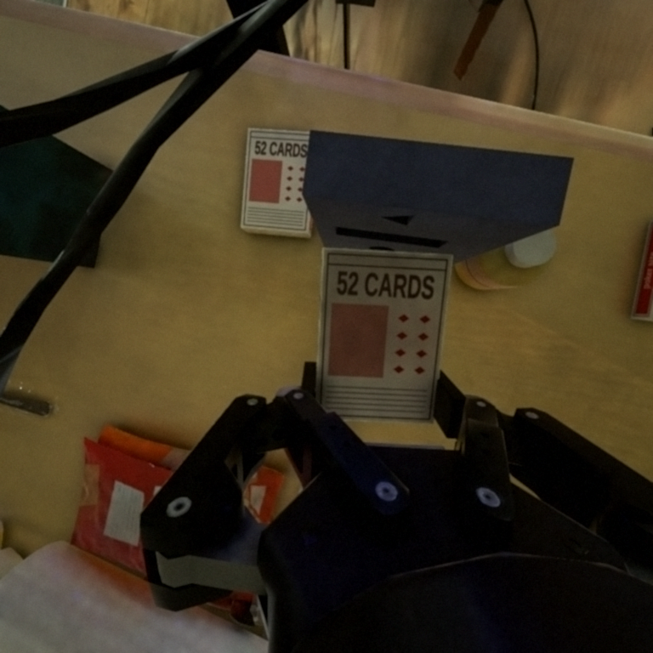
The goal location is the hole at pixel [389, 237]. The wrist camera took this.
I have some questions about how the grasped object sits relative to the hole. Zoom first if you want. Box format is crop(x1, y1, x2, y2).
crop(210, 170, 570, 530)
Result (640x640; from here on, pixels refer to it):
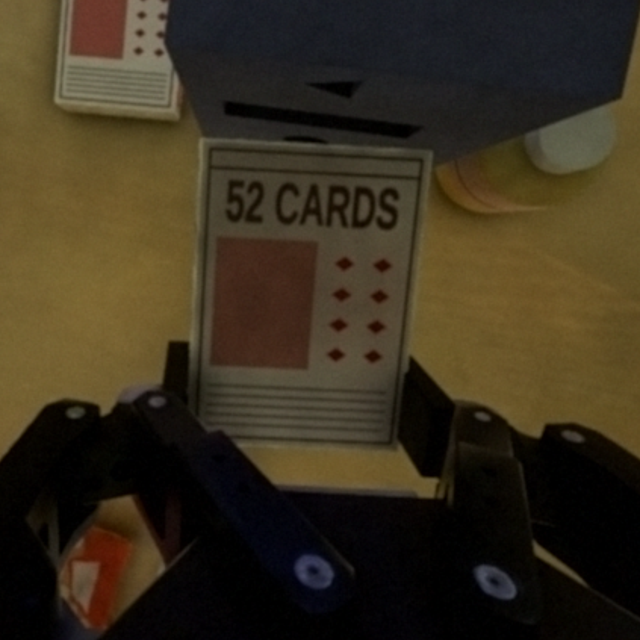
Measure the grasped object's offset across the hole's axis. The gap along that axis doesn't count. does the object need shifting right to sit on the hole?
yes
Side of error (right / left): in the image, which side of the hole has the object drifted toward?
Left
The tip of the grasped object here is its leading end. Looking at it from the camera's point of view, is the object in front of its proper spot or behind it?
front
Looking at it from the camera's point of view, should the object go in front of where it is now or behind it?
behind
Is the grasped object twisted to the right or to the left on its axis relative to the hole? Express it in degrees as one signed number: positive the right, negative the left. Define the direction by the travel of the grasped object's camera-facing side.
5
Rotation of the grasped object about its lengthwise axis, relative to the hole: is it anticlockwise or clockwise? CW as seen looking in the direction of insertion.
Clockwise
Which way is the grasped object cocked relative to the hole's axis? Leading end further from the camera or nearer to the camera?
Nearer
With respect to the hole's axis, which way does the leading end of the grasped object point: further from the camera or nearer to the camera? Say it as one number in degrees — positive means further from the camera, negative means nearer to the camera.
-4
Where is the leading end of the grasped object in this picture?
[310, 147]
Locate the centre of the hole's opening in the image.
[318, 120]
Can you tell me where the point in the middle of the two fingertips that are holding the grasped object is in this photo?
[283, 366]
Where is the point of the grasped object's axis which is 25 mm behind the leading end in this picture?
[303, 232]
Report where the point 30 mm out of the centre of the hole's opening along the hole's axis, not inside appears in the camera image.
[304, 207]
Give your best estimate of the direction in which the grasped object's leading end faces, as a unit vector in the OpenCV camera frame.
[0.05, -0.99, -0.15]
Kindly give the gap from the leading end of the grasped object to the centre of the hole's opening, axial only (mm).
14.6
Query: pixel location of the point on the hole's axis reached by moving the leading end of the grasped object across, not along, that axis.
[311, 162]
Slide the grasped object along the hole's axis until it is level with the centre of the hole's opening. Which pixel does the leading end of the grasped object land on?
[318, 96]
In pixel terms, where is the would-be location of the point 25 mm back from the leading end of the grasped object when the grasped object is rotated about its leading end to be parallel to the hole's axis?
[296, 231]
